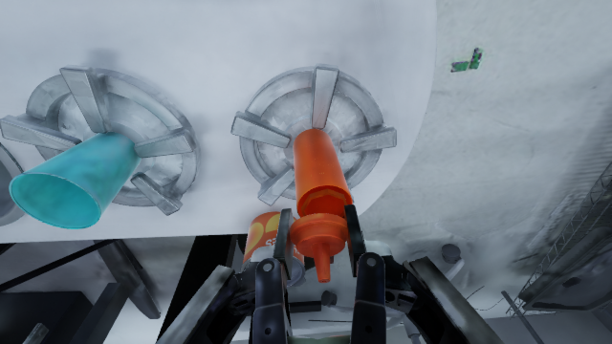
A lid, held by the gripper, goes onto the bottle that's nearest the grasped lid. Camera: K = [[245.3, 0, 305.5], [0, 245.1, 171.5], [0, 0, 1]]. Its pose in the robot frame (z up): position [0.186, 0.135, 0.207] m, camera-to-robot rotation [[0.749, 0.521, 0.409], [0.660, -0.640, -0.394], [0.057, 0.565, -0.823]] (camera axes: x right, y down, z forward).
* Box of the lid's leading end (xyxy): [290, 212, 348, 242]
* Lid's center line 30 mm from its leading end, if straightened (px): [325, 274]
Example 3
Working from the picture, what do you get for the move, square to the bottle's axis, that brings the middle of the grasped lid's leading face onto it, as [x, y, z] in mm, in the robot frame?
[-0.4, 7.4, 0.0]
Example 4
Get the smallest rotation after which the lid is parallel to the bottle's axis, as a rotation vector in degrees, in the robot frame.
[-12, -7, 0]
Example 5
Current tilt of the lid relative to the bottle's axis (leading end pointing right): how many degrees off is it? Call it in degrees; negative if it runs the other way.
4.1
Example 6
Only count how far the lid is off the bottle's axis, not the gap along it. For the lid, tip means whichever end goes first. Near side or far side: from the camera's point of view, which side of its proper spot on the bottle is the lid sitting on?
Far side
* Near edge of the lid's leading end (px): [315, 213]
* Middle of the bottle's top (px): [325, 211]
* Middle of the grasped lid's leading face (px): [319, 228]
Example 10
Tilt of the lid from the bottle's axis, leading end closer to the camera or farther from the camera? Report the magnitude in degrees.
Closer, 13.0 deg
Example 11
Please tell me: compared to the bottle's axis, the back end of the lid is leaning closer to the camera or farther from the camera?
Farther
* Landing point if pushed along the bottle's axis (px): [317, 218]
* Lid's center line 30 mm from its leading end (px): [322, 281]
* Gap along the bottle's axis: 8.7 mm
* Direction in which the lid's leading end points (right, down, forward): [-0.02, -0.74, 0.67]
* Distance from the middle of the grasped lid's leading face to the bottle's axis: 7.4 mm
